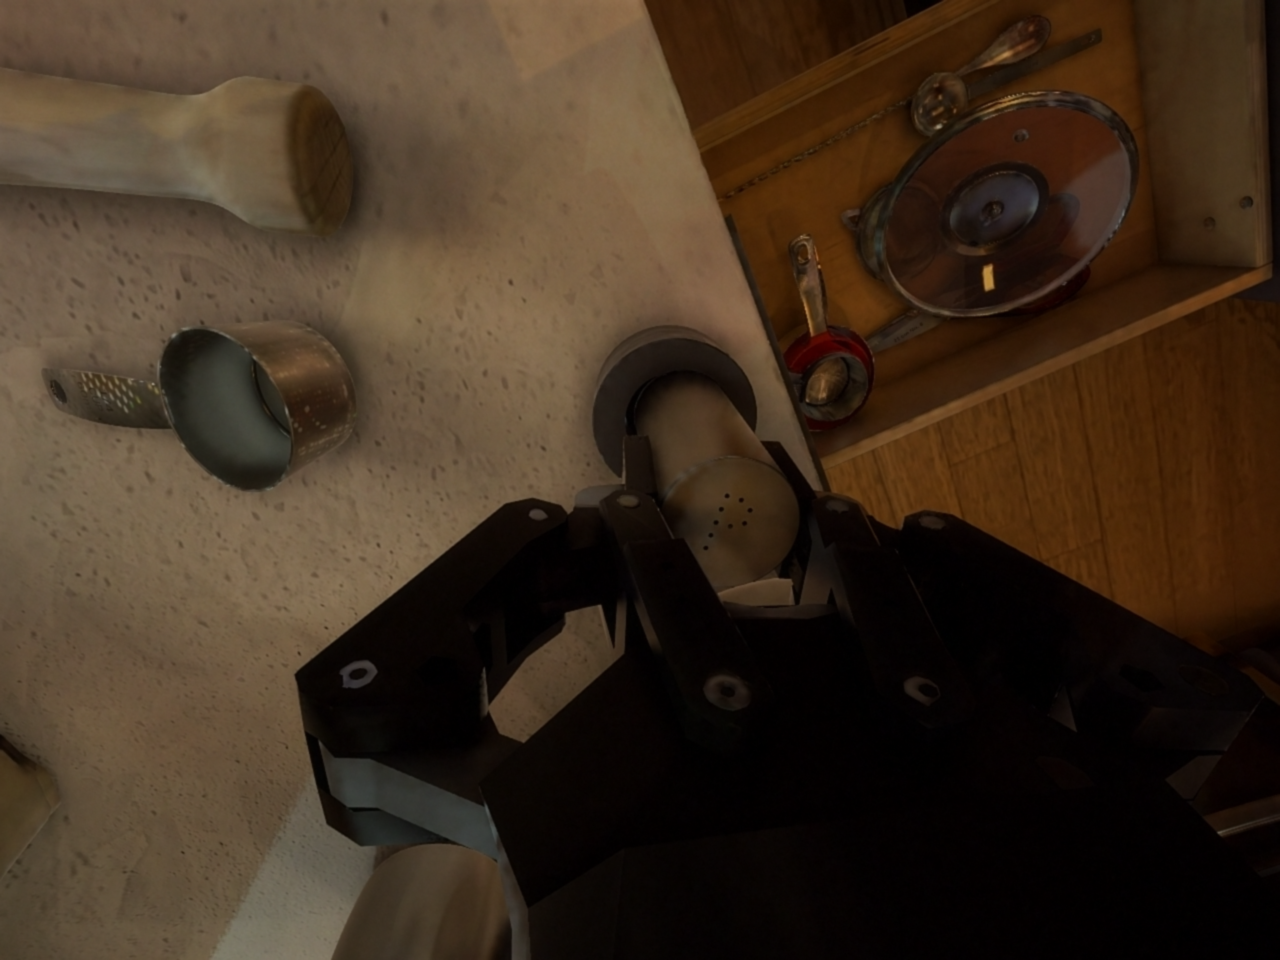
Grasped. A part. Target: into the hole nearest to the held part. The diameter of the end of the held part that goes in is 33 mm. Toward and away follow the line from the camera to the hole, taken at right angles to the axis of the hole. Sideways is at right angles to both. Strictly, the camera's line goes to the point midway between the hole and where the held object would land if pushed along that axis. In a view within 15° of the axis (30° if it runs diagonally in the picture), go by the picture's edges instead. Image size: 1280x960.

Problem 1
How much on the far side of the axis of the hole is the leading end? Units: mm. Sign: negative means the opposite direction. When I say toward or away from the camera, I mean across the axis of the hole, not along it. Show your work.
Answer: Leading end at (682, 416), hole at (675, 422)
Gap along the axis ≈ 2.4 mm
Pushed straight in, it lands at (681, 414)
Its miss has a component of 4.9 px nearer to the camera
Scale that way ≈ 2.78 px/mm
Offset = 4.9 / 2.78 = 1.8 mm
Final answer: -1.8
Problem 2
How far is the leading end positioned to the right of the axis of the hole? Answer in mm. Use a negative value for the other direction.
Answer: 2.8
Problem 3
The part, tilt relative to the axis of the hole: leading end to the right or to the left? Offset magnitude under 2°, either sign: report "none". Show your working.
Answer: Leading end at (682, 416)
50 mm back along its center line: (705, 472)
If it were straight, that would be at (703, 472)
The difference has a component of 2.1 px to the right
At about 3.82 px/mm, that's 2.1 / 3.82 = 0.5 mm
Its back end leans asin(0.5 / 50) = 1° that way, so its leading end points to the left
Final answer: none
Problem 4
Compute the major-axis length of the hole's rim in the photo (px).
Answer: 100 px
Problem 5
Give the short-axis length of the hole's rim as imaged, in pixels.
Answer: 95 px
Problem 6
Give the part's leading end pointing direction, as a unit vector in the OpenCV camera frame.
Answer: [-0.06, -0.39, 0.92]
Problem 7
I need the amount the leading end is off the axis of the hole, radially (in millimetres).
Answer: 3.3 mm
